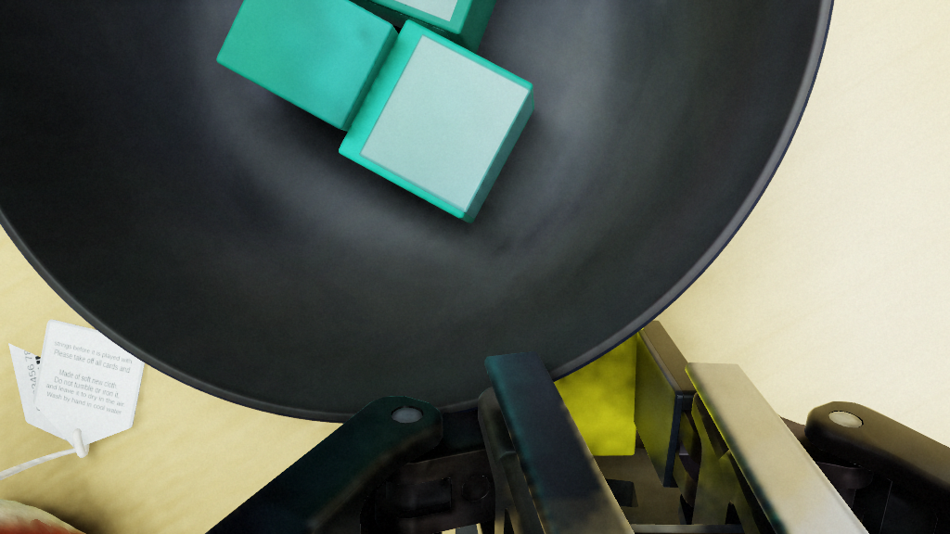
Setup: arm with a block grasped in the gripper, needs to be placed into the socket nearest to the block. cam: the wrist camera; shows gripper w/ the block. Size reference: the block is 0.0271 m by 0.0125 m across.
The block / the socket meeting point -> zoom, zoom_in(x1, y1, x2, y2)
zoom_in(480, 304, 710, 534)
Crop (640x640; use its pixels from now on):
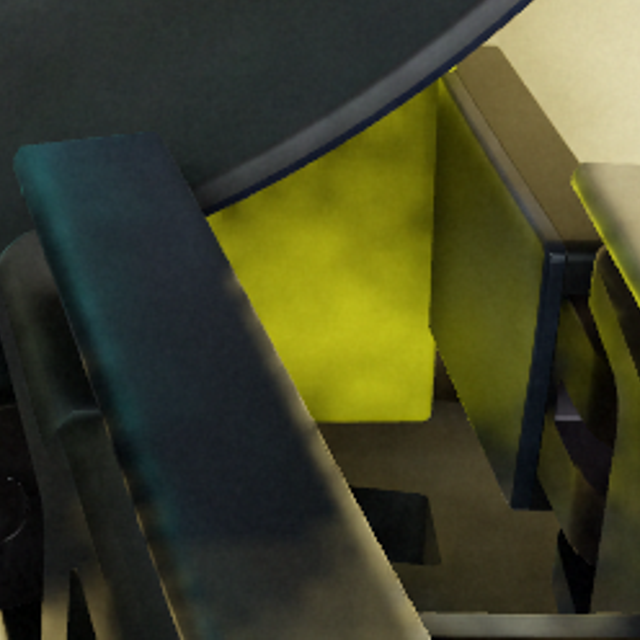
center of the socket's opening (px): [251, 509]
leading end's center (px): [257, 399]
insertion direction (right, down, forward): [-0.05, 1.00, 0.08]
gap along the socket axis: 7 mm
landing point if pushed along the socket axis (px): [251, 482]
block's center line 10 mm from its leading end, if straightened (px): [264, 285]

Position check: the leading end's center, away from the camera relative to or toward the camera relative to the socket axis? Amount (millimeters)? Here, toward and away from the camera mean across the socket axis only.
away, 6 mm

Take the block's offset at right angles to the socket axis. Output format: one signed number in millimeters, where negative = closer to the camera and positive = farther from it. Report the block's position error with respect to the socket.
6

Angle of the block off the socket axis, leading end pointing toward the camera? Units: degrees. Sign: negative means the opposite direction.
-1

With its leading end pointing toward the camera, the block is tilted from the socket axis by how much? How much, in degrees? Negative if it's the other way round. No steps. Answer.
-1

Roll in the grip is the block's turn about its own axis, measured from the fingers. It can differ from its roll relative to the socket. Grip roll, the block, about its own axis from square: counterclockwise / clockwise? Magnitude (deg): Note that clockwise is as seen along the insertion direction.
counterclockwise, 7°

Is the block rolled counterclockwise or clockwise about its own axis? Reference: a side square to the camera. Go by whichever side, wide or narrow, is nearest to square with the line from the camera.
counterclockwise

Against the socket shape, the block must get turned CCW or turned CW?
CW

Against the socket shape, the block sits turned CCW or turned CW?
CCW
